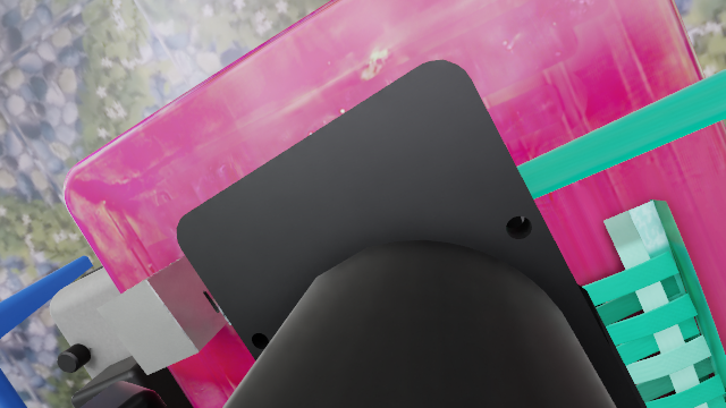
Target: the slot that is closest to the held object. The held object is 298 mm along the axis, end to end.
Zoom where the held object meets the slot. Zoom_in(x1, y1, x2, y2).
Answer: zoom_in(160, 240, 280, 360)
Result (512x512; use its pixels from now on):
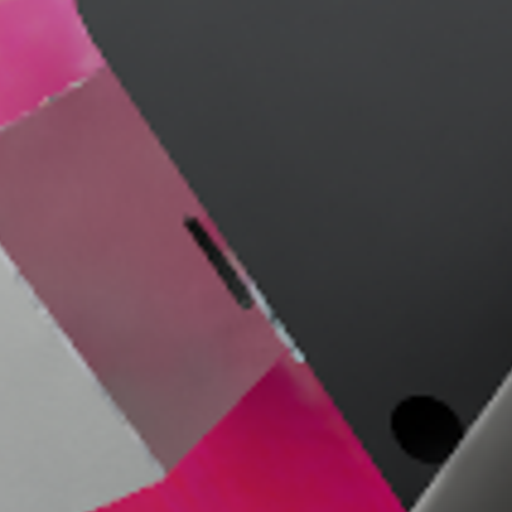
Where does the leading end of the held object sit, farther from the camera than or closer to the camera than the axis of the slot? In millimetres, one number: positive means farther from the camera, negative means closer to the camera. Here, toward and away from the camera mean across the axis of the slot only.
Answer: -2
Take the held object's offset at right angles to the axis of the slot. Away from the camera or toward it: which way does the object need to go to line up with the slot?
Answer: away
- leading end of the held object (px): [268, 319]
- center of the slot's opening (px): [217, 261]
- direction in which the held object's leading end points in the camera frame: [-0.81, 0.41, 0.42]
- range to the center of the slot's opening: 25.9 cm
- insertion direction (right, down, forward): [-0.82, 0.44, 0.36]
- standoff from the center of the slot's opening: 7 mm
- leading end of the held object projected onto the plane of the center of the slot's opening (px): [236, 334]
